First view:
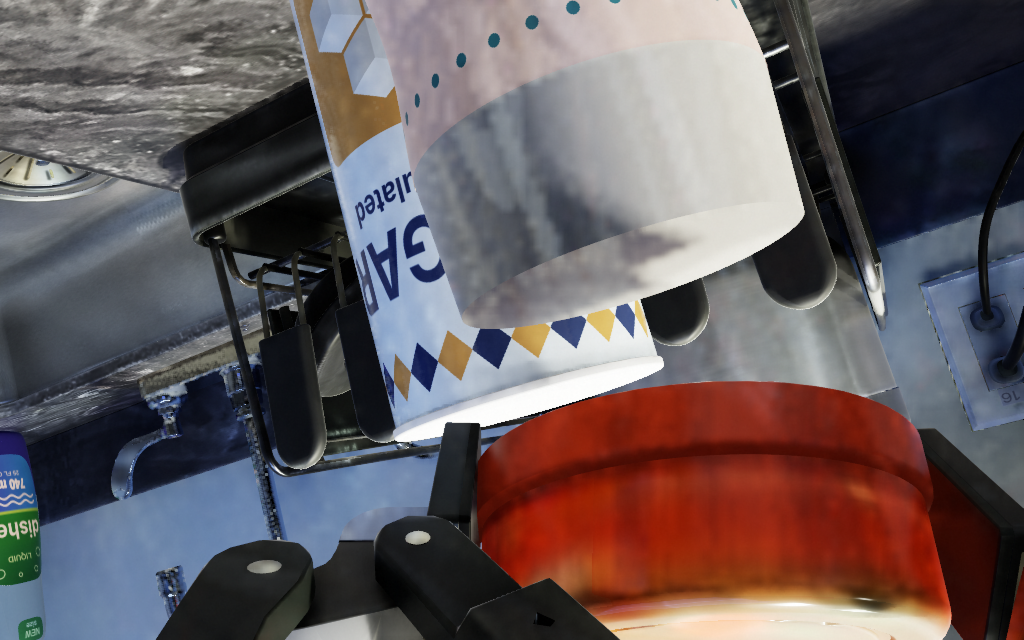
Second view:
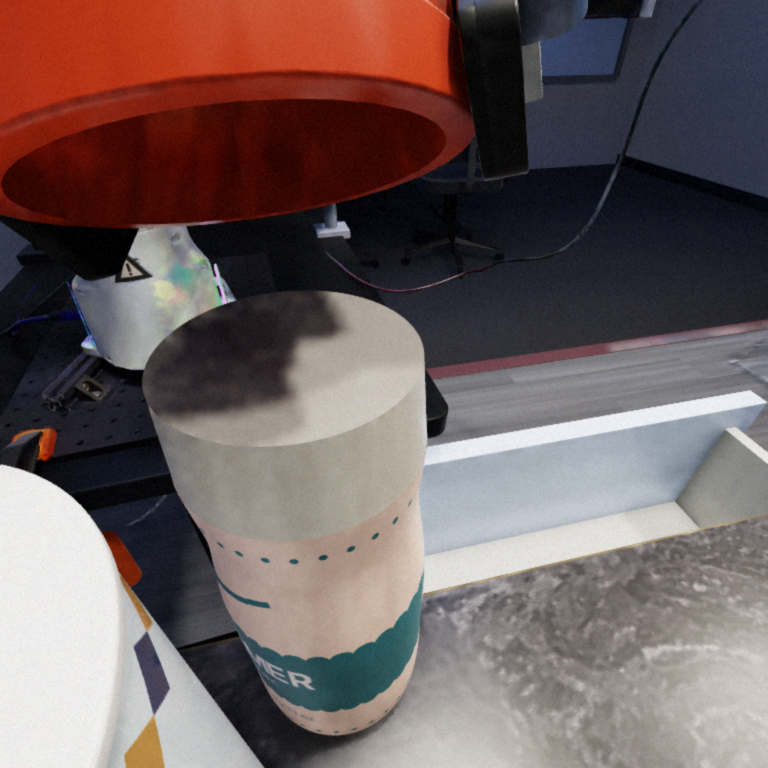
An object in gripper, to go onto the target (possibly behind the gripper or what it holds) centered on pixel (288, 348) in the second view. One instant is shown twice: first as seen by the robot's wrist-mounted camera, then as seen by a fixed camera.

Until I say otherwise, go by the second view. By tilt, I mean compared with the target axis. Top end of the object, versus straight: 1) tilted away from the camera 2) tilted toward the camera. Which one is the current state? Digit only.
1
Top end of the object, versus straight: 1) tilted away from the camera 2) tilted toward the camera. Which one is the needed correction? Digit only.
2
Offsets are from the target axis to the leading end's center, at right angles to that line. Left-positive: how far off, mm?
1.7 mm
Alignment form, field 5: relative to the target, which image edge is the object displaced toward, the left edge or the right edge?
Left edge
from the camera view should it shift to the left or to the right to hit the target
to the right
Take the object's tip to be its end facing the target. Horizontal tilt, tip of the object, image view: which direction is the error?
Right
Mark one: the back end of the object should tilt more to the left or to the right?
right
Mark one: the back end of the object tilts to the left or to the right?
left
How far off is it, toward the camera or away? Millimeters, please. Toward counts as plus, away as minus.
+4.4 mm
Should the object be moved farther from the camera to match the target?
Yes
